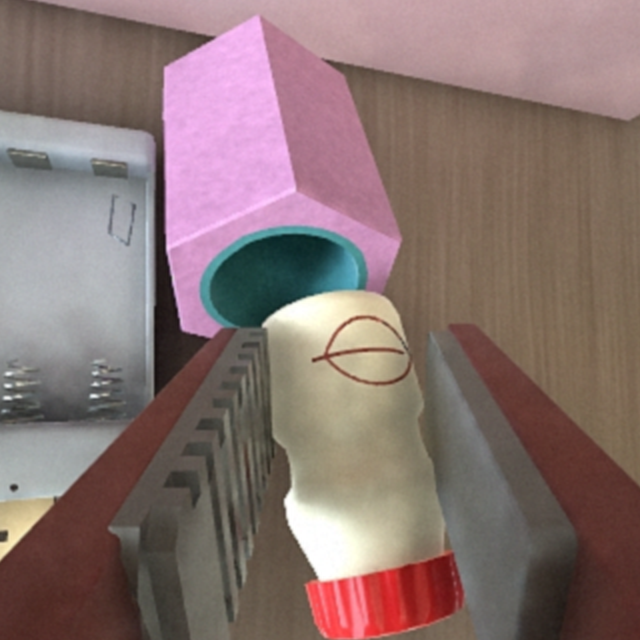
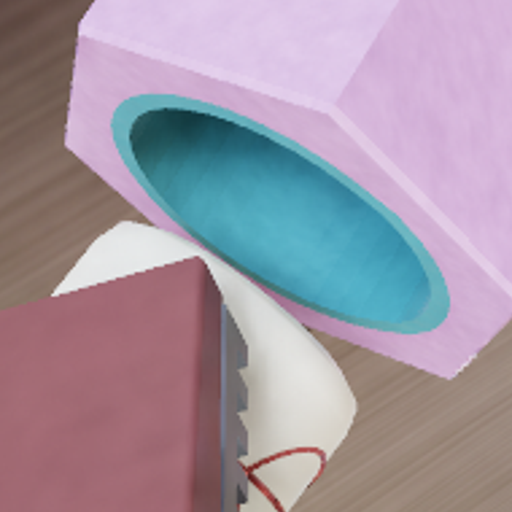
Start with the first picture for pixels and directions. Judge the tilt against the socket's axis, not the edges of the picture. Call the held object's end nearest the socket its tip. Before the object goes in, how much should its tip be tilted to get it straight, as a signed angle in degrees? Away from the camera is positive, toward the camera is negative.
+9.8°
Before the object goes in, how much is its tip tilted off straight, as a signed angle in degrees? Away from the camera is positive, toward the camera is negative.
-9.8°
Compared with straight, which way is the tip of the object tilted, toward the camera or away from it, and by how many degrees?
Toward the camera, 9.8°
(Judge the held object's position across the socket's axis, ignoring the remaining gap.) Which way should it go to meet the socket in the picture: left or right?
Left
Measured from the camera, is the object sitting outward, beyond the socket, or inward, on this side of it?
Outward
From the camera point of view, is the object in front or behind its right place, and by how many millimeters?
Behind, 3.6 mm
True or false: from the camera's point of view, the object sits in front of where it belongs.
False
